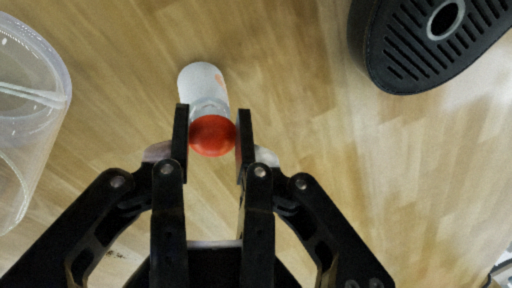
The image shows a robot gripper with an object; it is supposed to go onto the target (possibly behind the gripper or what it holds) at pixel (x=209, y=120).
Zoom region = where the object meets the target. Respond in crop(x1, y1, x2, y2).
crop(160, 70, 260, 170)
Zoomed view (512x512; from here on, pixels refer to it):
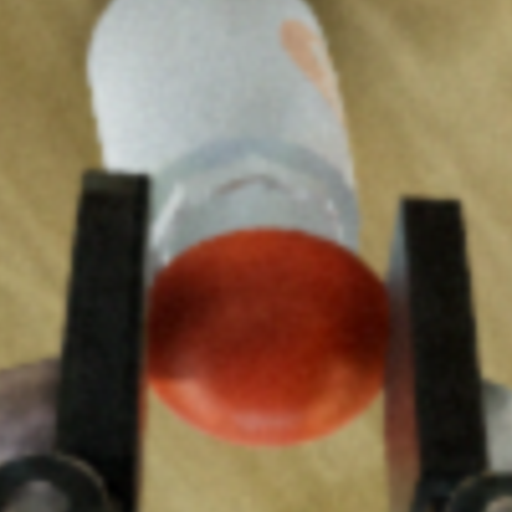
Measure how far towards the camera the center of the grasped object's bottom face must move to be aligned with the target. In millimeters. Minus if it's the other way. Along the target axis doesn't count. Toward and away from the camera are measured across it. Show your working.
Leading end at (269, 328), target at (251, 257)
Gap along the axis ≈ 11.9 mm
Pushed straight on, it lands at (256, 269)
Its miss has a component of 12.0 px farther from the camera
Scale that way ≈ 6.72 px/mm
Offset = 12.0 / 6.72 = 1.8 mm
Answer: +1.8
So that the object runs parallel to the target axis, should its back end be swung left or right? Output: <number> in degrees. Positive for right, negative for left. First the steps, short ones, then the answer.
Leading end at (269, 328)
10 mm back along its center line: (270, 386)
If it were straight, that would be at (281, 383)
The difference has a component of 11.4 px left
At about 9.16 px/mm, that's 11.4 / 9.16 = 1.2 mm
Its back end leans asin(1.2 / 10) = 7° that way, so its leading end points right
Answer: +7
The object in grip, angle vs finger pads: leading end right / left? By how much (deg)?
0°
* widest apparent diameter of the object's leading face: 256 px
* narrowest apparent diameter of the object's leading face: 195 px
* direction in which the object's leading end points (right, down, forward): [-0.13, -0.66, 0.74]
